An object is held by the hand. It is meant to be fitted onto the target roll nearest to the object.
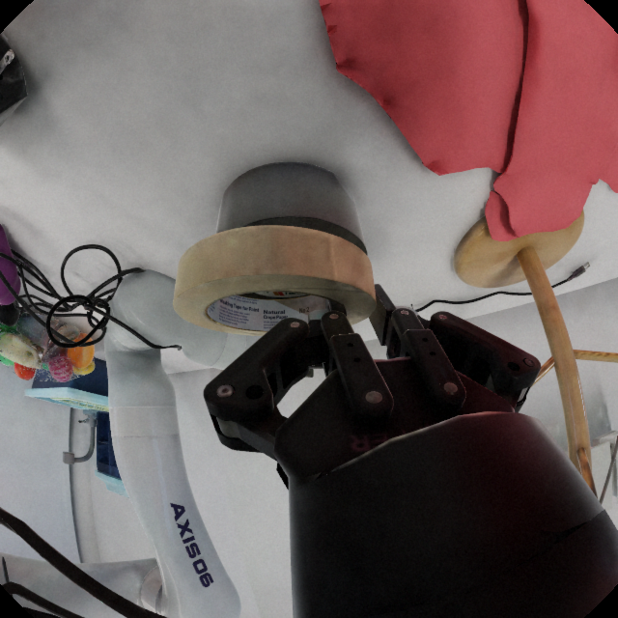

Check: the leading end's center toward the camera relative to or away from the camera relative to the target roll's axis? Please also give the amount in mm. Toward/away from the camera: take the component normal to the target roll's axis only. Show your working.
Leading end at (274,277), target roll at (289,271)
Gap along the axis ≈ 10.0 mm
Pushed straight on, it lands at (274,263)
Its miss has a component of 7.8 px toward the camera
Scale that way ≈ 0.87 px/mm
Offset = 7.8 / 0.87 = 9.0 mm
Final answer: toward, 9.0 mm

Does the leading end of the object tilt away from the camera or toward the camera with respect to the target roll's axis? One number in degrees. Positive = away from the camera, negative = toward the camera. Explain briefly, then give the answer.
Leading end at (274,277)
20 mm back along its center line: (274,308)
If it were straight, that would be at (275,307)
The difference has a component of 2.2 px away from the camera
At about 0.76 px/mm, that's 2.2 / 0.76 = 2.9 mm
Its rear end leans asin(2.9 / 20) = 8° that way, so its leading end points toward the camera
Final answer: -8

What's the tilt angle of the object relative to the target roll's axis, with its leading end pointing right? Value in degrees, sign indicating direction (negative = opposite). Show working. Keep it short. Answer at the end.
Leading end at (274,277)
20 mm back along its center line: (274,308)
If it were straight, that would be at (275,307)
The difference has a component of 0.6 px left
At about 1.72 px/mm, that's 0.6 / 1.72 = 0.3 mm
Its rear end leans asin(0.3 / 20) = 1° that way, so its leading end points right
Final answer: 1

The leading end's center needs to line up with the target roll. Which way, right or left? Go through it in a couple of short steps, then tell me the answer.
Leading end at (274,277), target roll at (289,271)
Gap along the axis ≈ 10.0 mm
Pushed straight on, it lands at (274,263)
Its miss has a component of 14.8 px left
Scale that way ≈ 1.57 px/mm
Offset = 14.8 / 1.57 = 9.4 mm
Final answer: right
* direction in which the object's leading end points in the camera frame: [-0.04, -0.96, 0.29]
